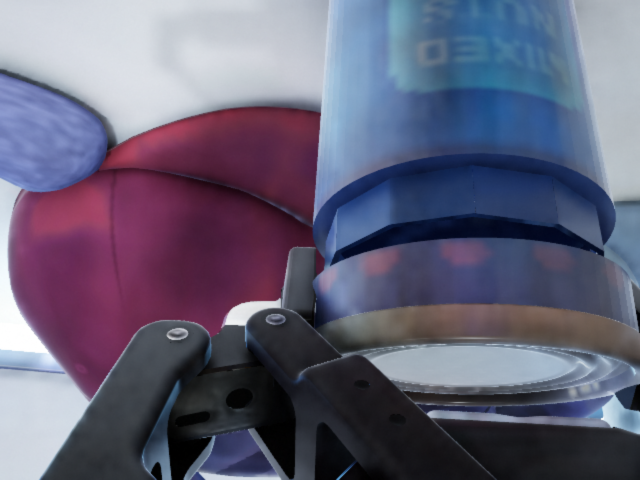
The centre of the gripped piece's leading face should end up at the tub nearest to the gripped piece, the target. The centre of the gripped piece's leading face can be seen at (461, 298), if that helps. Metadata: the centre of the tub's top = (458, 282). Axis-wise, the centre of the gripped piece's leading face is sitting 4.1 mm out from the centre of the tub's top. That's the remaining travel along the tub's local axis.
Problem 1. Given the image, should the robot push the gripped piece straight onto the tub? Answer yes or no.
No. Tilt the gripped piece's tail end 4 deg towards the camera, pivoting on its leading end. Then push it straight on.

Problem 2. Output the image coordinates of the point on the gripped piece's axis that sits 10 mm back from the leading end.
(463, 339)

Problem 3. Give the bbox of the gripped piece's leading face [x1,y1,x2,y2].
[310, 237, 630, 337]

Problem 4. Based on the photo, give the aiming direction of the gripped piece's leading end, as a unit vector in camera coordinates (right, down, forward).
[0.05, -0.92, 0.40]

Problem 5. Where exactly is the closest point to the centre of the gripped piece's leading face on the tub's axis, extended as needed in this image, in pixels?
(459, 298)

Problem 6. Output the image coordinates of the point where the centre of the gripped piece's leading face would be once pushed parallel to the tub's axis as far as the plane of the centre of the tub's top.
(460, 283)

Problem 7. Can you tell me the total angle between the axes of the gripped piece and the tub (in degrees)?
4
